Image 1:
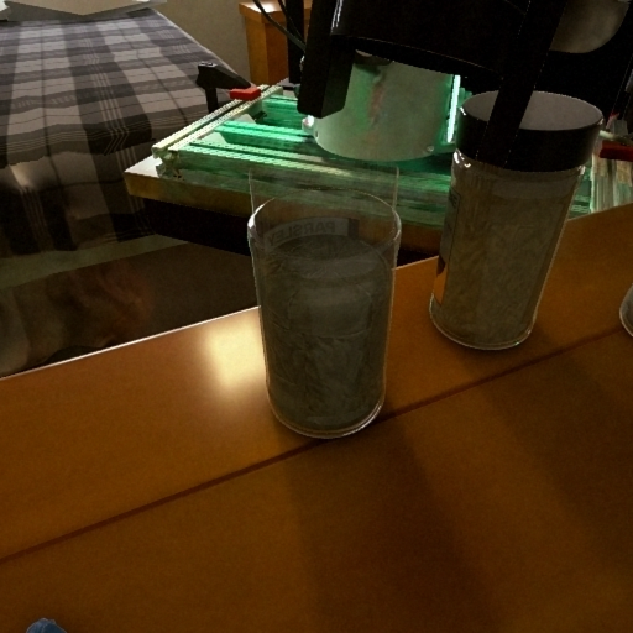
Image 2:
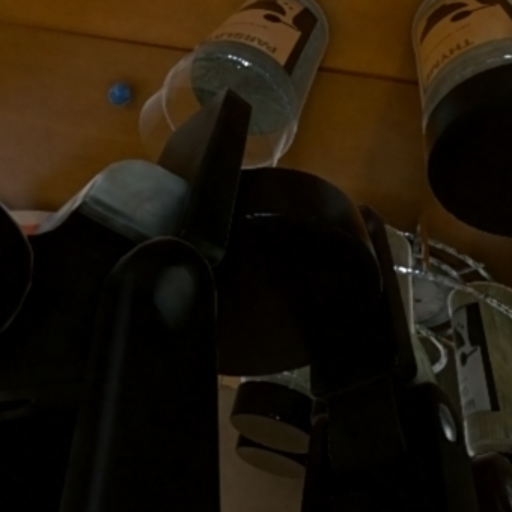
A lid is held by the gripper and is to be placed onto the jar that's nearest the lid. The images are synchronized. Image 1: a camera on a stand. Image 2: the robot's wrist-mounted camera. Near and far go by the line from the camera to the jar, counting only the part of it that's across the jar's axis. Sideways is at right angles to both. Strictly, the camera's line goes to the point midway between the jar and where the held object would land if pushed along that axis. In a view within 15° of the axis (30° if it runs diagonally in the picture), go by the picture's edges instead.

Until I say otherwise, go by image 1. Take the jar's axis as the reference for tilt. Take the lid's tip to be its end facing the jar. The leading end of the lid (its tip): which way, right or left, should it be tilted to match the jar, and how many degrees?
Right, 12°
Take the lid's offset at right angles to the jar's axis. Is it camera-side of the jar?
No.
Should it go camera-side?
Yes.
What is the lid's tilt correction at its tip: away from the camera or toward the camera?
The tip needs 16° away from the camera.
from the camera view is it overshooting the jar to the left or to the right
to the right
